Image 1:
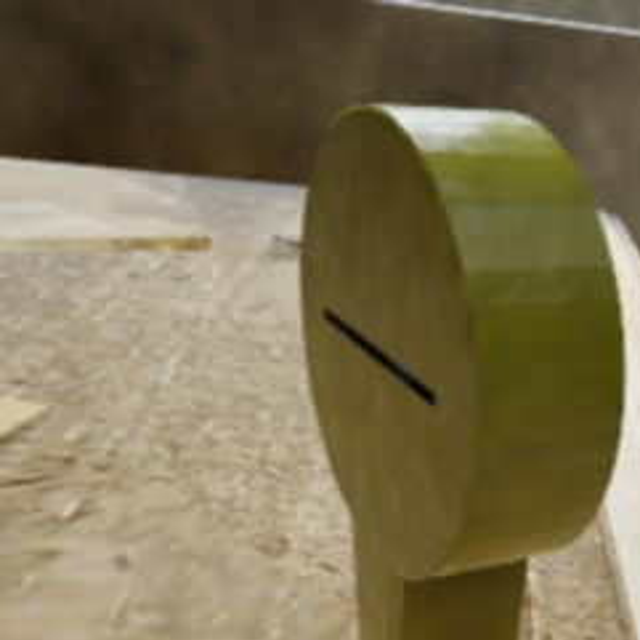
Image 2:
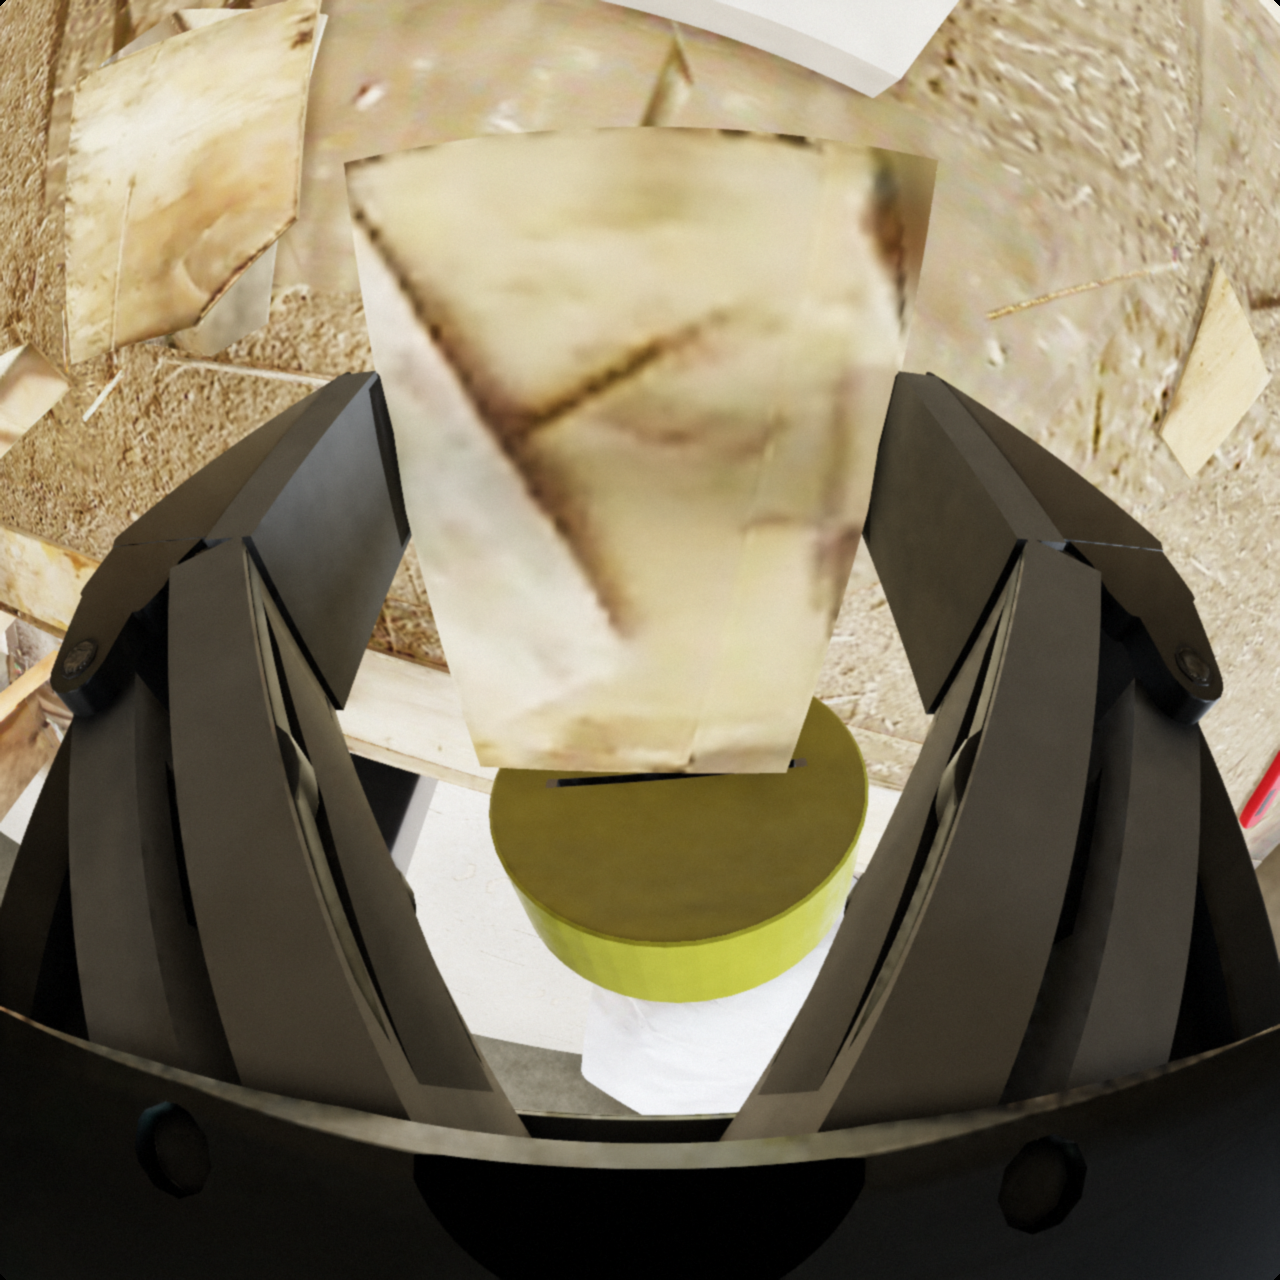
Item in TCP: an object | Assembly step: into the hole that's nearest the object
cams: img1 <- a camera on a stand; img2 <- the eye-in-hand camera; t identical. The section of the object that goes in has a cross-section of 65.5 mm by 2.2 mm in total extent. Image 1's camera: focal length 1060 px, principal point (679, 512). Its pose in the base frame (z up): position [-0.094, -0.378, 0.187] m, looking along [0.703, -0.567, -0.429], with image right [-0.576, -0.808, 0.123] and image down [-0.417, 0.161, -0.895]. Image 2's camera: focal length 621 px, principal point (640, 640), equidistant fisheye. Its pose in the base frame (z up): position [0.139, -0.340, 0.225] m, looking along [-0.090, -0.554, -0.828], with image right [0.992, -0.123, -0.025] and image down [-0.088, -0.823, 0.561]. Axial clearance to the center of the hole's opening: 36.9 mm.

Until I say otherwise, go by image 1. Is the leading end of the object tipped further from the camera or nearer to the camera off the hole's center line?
nearer
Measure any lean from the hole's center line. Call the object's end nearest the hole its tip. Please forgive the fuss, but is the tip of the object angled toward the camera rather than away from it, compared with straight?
Yes
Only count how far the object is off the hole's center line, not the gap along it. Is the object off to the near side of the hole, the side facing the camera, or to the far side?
near
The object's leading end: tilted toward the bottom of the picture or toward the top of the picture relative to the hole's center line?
down
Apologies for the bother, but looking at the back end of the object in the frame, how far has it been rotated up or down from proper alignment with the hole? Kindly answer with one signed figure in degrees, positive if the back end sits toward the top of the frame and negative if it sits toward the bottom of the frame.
+2°
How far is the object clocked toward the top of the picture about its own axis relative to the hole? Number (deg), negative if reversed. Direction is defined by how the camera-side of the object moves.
1
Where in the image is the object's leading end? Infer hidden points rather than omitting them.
(196, 210)
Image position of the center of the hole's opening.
(374, 352)
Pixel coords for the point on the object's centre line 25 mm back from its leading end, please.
(44, 206)
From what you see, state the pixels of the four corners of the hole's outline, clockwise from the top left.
(324, 306), (434, 394), (434, 407), (324, 318)
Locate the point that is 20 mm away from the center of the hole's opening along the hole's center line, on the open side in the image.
(284, 359)
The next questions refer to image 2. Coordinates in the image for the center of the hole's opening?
(675, 774)
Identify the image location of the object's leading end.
(633, 769)
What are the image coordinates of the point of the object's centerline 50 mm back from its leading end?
(637, 532)
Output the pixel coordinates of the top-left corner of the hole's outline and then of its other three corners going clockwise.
(557, 779), (794, 759), (796, 766), (556, 786)
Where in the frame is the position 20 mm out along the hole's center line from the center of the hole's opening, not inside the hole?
(668, 720)
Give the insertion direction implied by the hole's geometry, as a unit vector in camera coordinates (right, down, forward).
[0.12, 0.82, 0.55]
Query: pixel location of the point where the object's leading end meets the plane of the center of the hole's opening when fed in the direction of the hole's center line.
(654, 874)
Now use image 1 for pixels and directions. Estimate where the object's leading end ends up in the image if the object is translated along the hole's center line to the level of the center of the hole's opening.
(383, 210)
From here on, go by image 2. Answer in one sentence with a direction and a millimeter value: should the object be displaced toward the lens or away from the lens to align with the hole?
It should be displaced 32.0 mm away from the lens.
